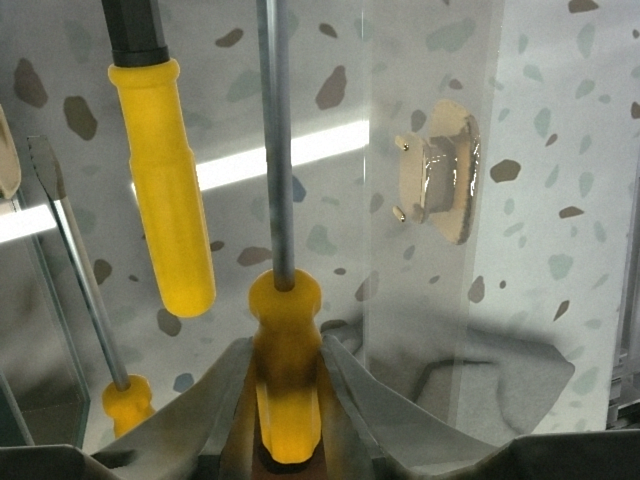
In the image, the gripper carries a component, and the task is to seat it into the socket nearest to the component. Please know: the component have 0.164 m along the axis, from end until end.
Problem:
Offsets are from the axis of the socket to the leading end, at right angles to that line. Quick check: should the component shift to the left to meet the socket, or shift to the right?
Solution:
It should shift to the left.
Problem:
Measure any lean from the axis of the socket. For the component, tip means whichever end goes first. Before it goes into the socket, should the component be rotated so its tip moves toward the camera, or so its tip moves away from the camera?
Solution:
It should be rotated so its tip moves toward the camera.
